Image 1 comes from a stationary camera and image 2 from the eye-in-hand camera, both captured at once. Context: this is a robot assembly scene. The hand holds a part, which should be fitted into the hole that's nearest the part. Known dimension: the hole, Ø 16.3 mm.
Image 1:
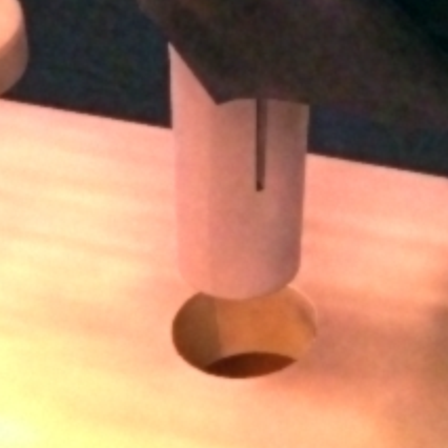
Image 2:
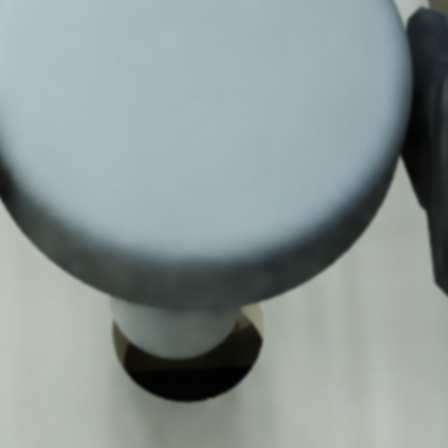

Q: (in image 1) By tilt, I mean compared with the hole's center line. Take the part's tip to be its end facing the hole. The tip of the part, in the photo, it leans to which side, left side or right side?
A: left
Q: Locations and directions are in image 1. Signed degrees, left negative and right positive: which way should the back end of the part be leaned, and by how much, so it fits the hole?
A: -5.3°
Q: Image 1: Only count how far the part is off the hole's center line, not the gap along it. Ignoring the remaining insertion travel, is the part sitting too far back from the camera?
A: No.
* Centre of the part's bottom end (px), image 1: (238, 263)
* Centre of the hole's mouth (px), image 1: (244, 327)
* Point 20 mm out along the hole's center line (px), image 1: (230, 194)
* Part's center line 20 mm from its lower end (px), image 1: (240, 118)
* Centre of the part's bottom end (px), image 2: (175, 295)
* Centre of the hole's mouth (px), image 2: (188, 328)
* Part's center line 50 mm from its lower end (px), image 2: (192, 88)
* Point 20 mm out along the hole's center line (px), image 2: (173, 255)
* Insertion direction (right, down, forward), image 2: [0.11, 0.50, 0.86]
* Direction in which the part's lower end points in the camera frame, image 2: [0.01, 0.46, 0.89]
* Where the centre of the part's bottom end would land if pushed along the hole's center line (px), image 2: (182, 331)
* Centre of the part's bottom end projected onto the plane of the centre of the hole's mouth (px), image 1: (245, 331)
